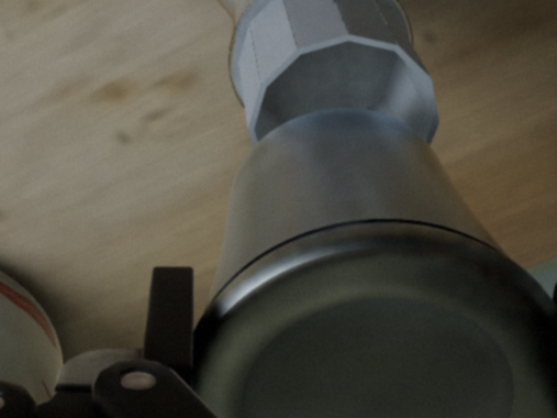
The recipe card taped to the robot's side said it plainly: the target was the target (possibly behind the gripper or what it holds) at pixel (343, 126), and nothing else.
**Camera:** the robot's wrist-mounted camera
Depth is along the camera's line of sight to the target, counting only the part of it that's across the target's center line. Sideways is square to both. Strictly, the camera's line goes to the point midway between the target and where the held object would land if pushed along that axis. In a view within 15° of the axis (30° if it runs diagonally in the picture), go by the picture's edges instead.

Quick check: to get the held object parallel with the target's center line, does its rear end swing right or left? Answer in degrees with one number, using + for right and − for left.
+2.6
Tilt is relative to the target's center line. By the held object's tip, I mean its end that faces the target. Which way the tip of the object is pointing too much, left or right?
It points too much to the right.
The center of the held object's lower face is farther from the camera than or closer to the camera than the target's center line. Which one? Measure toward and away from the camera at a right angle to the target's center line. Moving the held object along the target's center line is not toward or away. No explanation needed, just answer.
Farther
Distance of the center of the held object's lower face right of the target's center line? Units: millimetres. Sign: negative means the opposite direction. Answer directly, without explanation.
-6.6
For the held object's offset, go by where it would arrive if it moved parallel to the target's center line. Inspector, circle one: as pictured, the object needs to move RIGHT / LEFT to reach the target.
Right
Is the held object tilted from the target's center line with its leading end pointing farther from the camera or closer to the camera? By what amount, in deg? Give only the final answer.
Closer, 0.8°
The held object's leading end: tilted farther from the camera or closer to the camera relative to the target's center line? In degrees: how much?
Closer, 0.8°
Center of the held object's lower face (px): (336, 204)
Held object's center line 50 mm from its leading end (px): (365, 352)
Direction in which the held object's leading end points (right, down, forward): [0.04, -0.55, 0.84]
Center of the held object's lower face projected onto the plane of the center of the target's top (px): (330, 183)
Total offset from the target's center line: 14.7 mm
